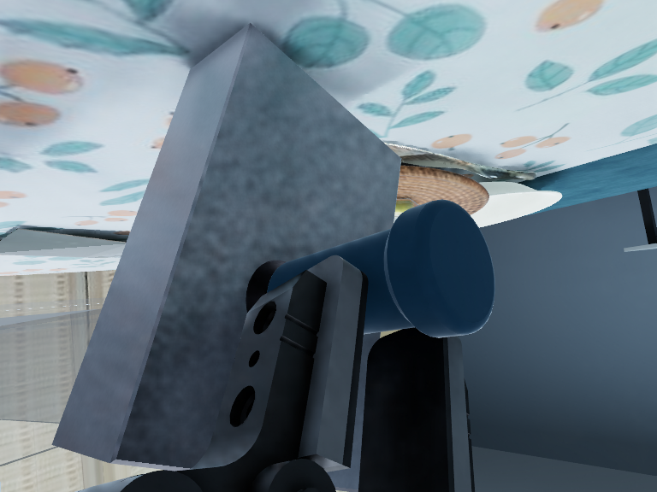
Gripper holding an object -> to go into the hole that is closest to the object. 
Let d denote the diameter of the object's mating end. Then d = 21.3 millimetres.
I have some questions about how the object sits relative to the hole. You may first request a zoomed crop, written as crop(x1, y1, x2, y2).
crop(160, 90, 550, 480)
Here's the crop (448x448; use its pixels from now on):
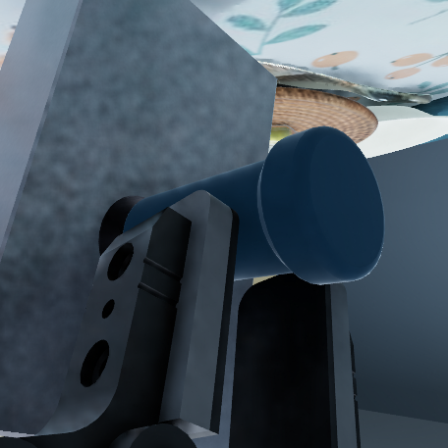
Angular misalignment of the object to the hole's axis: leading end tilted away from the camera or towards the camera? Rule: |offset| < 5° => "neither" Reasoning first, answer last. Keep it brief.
Leading end at (159, 242)
30 mm back along its center line: (262, 219)
If it were straight, that would be at (267, 227)
The difference has a component of 3.1 px towards the camera
At about 3.06 px/mm, that's 3.1 / 3.06 = 1.0 mm
Its back end leans asin(1.0 / 30) = 2° that way, so its leading end points away from the camera
Final answer: neither
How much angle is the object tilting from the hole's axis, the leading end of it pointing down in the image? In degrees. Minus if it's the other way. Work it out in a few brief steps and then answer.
Leading end at (159, 242)
30 mm back along its center line: (262, 219)
If it were straight, that would be at (267, 227)
The difference has a component of 9.4 px up in the image
At about 5.27 px/mm, that's 9.4 / 5.27 = 1.8 mm
Its back end leans asin(1.8 / 30) = 3° that way, so its leading end points down in the image
Final answer: 3
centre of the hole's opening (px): (138, 243)
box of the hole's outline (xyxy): [98, 195, 173, 293]
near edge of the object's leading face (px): (122, 247)
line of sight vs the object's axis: 42°
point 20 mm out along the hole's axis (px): (200, 235)
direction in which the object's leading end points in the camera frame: [-0.69, 0.23, 0.68]
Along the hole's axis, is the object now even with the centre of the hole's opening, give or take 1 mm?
no
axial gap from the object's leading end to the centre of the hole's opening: 7.0 mm
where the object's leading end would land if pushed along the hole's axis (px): (139, 245)
